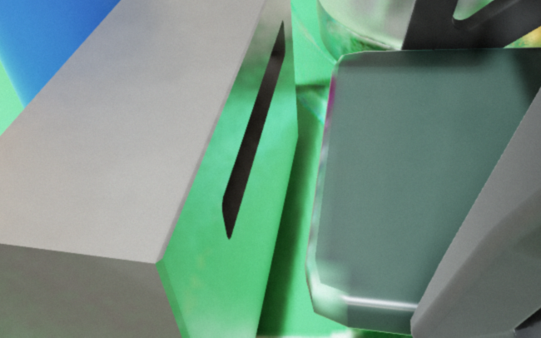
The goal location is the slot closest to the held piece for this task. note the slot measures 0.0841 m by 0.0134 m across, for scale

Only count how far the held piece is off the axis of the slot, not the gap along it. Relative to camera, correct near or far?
Far

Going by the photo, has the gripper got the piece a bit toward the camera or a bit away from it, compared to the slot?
A bit toward the camera, 20.6 mm.

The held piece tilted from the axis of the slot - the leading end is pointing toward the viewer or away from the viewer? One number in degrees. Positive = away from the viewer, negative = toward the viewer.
0.7

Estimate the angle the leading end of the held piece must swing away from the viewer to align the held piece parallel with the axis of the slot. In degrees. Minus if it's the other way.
-0.7

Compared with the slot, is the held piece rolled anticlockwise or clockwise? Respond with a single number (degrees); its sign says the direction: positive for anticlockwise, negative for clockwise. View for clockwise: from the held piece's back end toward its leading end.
0.5

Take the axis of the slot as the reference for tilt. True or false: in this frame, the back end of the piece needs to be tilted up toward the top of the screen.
False

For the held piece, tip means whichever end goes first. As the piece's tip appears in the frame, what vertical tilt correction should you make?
Tip tilted up

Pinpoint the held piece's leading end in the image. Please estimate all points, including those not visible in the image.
(321, 156)

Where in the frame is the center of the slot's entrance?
(261, 109)

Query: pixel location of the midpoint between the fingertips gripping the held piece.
(429, 170)

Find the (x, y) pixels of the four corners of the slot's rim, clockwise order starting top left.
(283, 17), (285, 52), (228, 244), (220, 204)

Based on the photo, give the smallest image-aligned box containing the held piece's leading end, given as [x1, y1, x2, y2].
[300, 56, 333, 308]

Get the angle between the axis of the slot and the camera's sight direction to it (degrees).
78.2 degrees

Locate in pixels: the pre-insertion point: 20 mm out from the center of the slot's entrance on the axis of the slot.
(334, 112)

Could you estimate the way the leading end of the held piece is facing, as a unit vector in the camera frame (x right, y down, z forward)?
[-0.96, -0.02, 0.28]

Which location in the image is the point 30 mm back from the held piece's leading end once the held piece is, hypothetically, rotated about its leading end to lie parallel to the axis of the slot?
(463, 165)

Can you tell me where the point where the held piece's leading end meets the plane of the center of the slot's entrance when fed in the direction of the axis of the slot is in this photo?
(241, 151)

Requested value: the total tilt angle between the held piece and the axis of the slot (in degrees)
1.8 degrees
